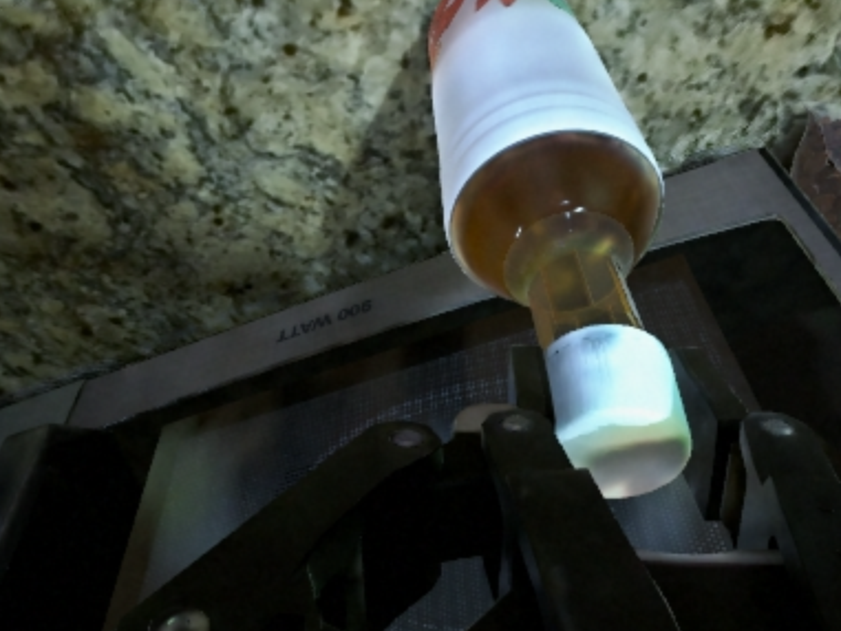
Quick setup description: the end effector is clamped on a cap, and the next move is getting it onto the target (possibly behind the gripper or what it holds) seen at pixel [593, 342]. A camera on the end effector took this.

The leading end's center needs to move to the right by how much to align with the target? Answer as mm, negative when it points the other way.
0

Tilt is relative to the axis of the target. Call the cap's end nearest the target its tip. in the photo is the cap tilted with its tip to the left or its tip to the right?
right

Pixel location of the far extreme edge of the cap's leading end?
[615, 413]

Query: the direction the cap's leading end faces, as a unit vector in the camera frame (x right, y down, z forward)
[0.03, -0.66, 0.75]

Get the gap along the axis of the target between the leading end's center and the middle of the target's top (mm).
10 mm

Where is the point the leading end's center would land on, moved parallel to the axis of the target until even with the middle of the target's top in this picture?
[593, 342]

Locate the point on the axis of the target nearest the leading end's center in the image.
[602, 372]

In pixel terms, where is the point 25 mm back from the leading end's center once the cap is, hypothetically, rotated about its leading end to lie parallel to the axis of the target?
[631, 462]

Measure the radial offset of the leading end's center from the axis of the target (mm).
0 mm
